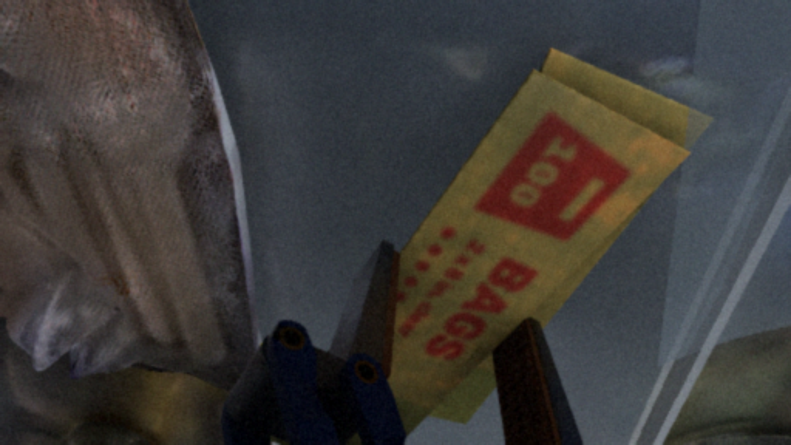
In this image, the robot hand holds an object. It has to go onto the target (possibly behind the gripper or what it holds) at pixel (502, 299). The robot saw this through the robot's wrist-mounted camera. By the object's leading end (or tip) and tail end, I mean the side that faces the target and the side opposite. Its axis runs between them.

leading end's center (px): (431, 323)
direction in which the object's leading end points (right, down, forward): [0.05, -0.52, 0.85]
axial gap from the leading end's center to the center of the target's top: 20.7 mm
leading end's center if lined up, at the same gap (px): (505, 340)
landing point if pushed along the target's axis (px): (434, 284)
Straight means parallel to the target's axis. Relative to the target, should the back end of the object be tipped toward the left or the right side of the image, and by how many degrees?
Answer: Toward the left side, 4.5 degrees
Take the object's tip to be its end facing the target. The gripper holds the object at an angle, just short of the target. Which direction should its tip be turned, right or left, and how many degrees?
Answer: Right, 4.5 degrees
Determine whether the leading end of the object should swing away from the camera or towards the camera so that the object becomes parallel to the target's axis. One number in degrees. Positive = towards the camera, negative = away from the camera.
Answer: 6.4
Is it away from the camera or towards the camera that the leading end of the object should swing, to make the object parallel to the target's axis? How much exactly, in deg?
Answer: towards, 6.4 degrees
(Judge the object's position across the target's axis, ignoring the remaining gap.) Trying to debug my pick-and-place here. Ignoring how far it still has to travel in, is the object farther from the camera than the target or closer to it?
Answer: Closer
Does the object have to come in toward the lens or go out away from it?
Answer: out
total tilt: 7.8 degrees
